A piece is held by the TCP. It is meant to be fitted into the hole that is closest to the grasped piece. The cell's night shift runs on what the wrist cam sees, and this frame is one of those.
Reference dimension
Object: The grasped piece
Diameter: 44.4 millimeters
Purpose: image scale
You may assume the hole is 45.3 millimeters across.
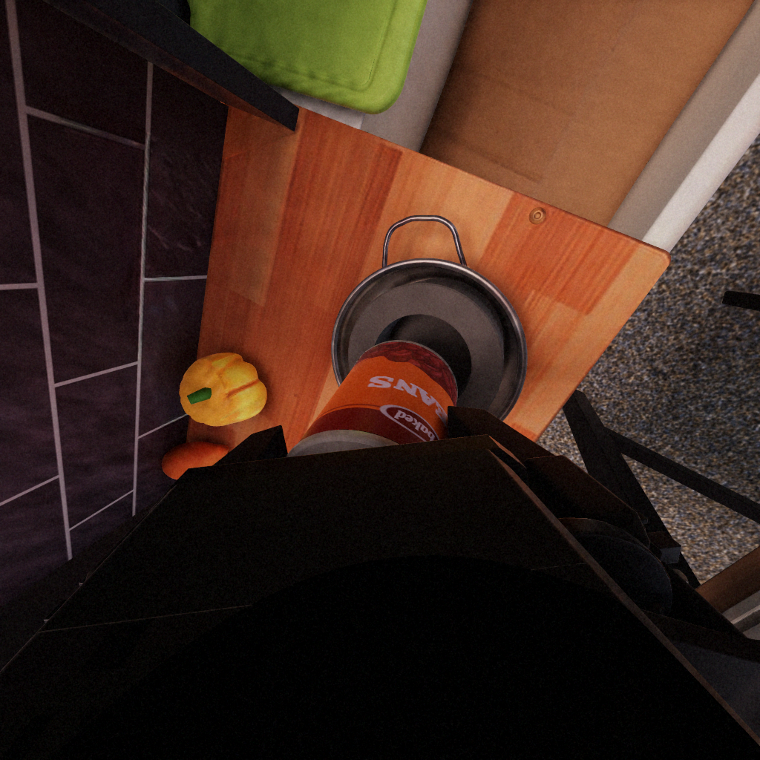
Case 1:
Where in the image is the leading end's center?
(402, 390)
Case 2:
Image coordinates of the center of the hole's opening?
(419, 365)
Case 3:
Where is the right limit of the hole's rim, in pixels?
(471, 370)
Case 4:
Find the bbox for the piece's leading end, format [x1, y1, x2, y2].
[351, 339, 457, 434]
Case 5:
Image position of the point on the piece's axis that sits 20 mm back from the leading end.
(392, 417)
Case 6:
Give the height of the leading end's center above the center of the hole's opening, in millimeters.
17.2
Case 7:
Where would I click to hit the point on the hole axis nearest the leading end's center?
(409, 377)
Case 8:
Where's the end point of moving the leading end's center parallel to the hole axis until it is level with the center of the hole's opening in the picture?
(412, 377)
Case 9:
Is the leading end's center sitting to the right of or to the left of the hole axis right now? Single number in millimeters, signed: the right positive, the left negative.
-2.8
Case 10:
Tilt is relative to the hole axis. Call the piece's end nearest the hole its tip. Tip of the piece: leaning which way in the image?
Left
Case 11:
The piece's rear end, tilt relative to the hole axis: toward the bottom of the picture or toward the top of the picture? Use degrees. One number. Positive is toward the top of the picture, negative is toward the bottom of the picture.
-7
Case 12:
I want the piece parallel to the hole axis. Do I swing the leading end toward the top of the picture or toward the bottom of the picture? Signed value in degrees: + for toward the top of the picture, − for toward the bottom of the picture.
-7
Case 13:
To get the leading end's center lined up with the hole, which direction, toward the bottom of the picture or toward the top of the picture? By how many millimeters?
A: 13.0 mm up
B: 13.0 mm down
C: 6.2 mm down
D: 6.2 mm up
D
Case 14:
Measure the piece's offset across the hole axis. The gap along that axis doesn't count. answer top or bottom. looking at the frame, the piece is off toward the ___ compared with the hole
bottom
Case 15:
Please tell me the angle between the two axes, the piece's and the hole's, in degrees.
9
